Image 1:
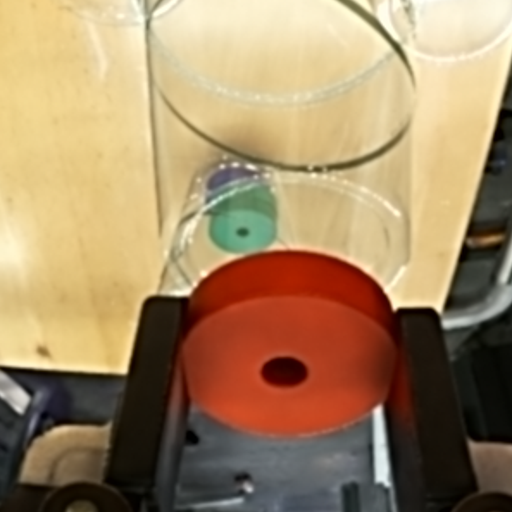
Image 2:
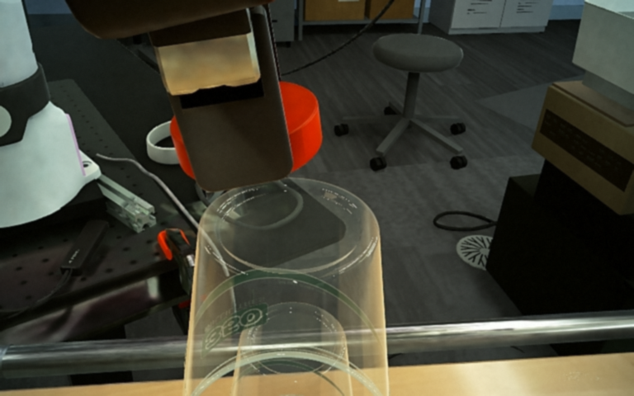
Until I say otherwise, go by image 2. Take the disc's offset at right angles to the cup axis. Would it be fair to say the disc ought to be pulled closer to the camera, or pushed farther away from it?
pushed

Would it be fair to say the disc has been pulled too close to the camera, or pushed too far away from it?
pulled

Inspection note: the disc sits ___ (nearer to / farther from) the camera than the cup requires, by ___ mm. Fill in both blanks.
Nearer to, 1 mm

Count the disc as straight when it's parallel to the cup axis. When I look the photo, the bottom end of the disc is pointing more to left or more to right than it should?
right

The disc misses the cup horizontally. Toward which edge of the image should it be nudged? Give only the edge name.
right

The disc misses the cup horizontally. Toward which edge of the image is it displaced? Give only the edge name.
left

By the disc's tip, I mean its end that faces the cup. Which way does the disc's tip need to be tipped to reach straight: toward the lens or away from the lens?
Toward the lens, by 2°.

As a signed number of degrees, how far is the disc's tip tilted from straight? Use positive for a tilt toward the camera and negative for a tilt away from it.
-2°

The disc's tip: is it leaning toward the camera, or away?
away
